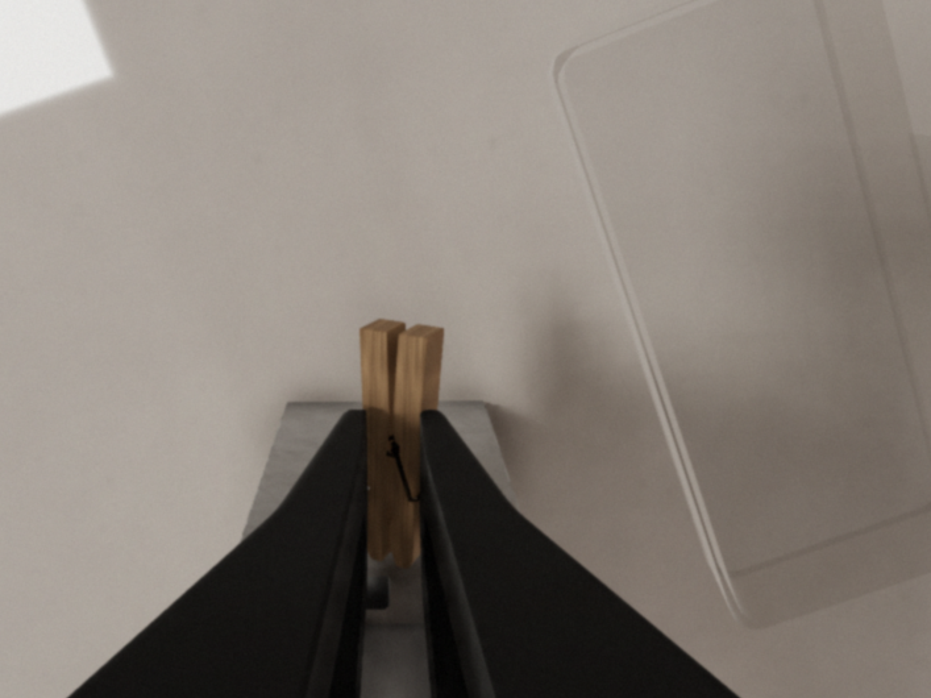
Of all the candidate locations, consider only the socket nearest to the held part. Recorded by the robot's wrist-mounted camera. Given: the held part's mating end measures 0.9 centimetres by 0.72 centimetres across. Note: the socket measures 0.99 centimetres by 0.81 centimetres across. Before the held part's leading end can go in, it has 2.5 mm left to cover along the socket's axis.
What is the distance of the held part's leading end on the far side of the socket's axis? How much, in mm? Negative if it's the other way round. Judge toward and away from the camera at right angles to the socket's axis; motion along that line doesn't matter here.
6
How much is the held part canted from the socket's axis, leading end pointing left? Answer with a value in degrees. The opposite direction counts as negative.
1
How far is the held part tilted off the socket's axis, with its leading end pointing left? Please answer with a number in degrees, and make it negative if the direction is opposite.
1
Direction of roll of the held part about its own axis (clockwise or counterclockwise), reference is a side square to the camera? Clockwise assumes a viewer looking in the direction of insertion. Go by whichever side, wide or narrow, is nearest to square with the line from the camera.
clockwise
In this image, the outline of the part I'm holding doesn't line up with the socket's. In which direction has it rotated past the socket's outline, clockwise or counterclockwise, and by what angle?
Clockwise, 27°.
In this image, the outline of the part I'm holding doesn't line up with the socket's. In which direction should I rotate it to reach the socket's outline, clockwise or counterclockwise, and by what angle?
Counterclockwise, 27°.
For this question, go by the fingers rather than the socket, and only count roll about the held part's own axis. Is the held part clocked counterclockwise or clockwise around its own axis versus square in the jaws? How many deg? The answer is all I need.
clockwise, 27°
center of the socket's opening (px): (356, 592)
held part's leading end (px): (397, 553)
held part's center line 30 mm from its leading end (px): (401, 370)
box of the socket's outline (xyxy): [322, 576, 390, 609]
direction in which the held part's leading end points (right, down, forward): [-0.02, 0.98, 0.21]
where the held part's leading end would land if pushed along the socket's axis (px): (397, 568)
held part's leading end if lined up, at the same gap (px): (356, 577)
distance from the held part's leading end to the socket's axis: 9 mm
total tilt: 1°
